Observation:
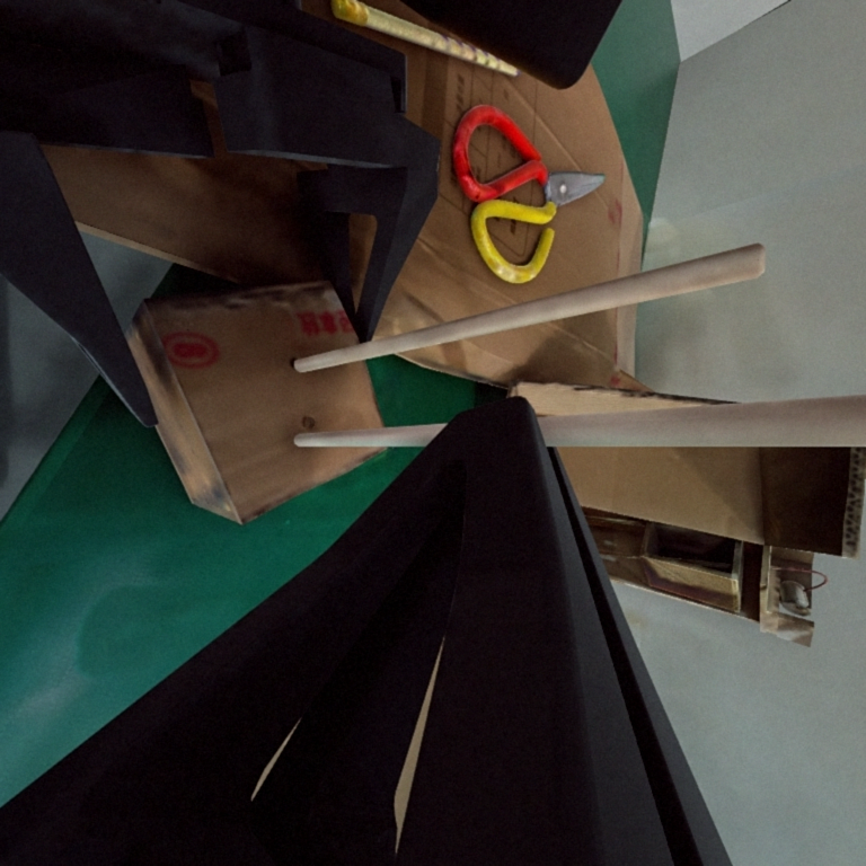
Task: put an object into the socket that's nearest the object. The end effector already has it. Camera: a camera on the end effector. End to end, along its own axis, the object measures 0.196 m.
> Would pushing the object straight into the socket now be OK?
Not yet. Swing the object's tail end 2 degrees toward the bottom of the picture and 5 degrees further from the camera, pivoting on its leading end. Move the object 7.0 mm toward the top of the picture and 5.5 mm further from the camera. Then push it straight in.
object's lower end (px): (299,440)
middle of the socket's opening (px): (309,422)
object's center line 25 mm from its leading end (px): (326,439)
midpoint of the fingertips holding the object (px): (502,418)
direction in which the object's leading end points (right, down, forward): [-0.64, 0.03, 0.76]
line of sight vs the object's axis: 20 degrees
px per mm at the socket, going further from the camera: 2.4

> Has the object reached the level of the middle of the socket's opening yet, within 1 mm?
no
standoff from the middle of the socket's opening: 3.1 mm
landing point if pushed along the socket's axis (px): (296,439)
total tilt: 6 degrees
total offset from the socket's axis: 8.9 mm
